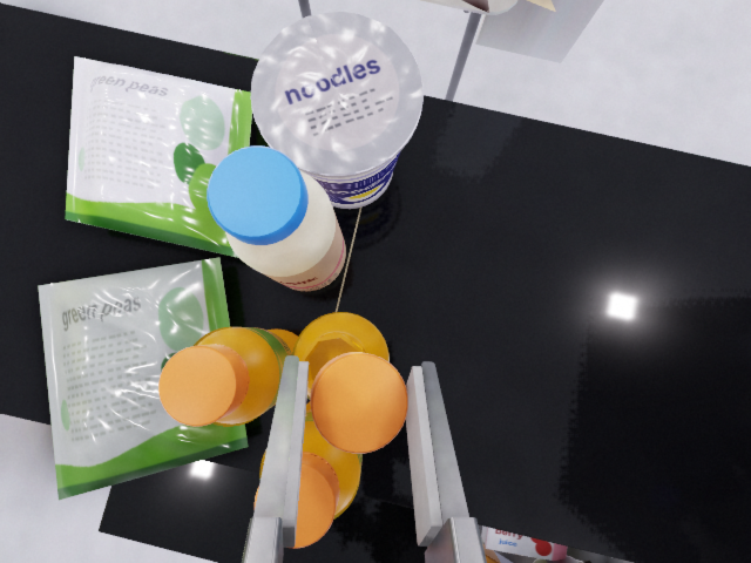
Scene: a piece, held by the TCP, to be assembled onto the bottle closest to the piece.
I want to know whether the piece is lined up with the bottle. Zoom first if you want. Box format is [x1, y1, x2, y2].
[270, 310, 450, 490]
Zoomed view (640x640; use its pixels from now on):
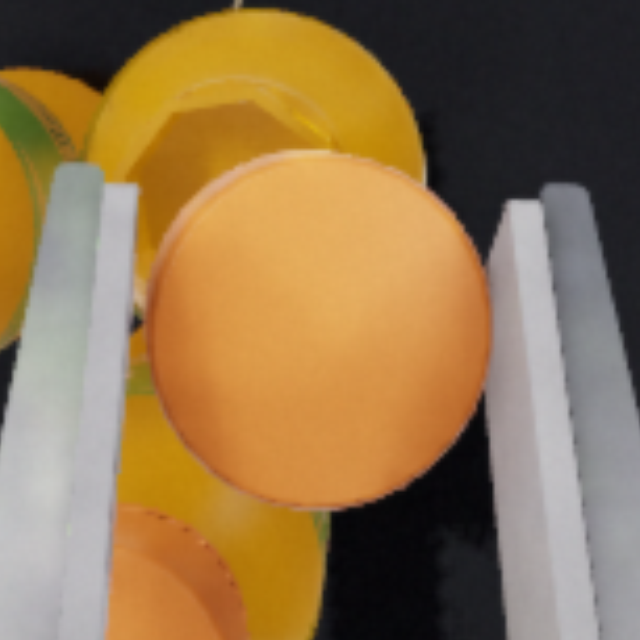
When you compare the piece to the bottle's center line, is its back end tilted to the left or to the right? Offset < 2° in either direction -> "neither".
Right
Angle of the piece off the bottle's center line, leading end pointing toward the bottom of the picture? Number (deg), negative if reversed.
2
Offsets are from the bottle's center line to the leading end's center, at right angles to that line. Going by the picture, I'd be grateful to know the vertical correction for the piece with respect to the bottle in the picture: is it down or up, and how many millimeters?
Up, 9.4 mm
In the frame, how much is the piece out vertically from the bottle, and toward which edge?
9.4 mm, toward the bottom edge
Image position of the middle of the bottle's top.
[225, 202]
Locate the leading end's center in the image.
[304, 310]
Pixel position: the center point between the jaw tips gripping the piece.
[315, 241]
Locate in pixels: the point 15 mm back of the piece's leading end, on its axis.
[320, 327]
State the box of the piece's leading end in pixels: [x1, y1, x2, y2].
[144, 150, 460, 474]
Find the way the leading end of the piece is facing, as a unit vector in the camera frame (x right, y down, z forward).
[-0.14, 0.15, 0.98]
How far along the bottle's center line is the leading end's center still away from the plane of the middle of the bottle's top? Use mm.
Hard to tell from nearly end-on: about 16 to 35 mm. A look from the side would help.
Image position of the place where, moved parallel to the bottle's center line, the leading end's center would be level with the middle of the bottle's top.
[312, 286]
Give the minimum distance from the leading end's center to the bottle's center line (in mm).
13.7 mm
